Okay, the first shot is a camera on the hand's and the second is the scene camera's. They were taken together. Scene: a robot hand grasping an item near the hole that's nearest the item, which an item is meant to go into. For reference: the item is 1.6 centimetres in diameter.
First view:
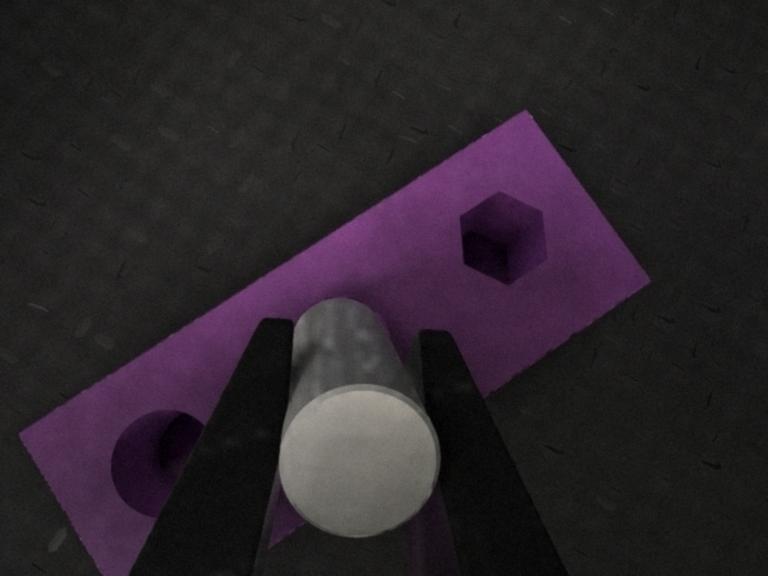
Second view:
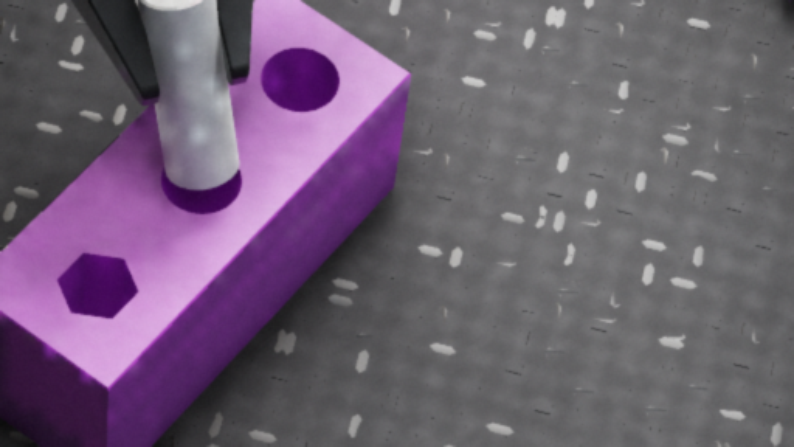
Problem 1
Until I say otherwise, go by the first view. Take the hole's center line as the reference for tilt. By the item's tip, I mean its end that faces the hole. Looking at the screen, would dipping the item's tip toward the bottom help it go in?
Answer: Yes
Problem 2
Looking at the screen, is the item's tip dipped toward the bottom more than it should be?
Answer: No
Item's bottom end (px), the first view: [339, 344]
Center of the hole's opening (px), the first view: [340, 346]
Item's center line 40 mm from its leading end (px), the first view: [355, 431]
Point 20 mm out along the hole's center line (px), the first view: [338, 335]
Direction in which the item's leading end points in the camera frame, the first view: [-0.11, -0.16, 0.98]
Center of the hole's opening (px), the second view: [201, 180]
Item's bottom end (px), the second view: [202, 167]
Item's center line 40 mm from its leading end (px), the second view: [179, 20]
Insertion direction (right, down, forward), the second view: [-0.09, 0.54, 0.84]
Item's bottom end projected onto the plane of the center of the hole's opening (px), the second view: [201, 179]
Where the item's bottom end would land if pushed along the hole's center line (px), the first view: [339, 346]
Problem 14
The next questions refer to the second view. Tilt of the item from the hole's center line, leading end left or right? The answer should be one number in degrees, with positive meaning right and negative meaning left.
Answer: 10
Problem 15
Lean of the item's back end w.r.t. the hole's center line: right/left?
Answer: Left
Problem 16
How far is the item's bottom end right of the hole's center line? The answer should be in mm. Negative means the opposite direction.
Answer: 0.1
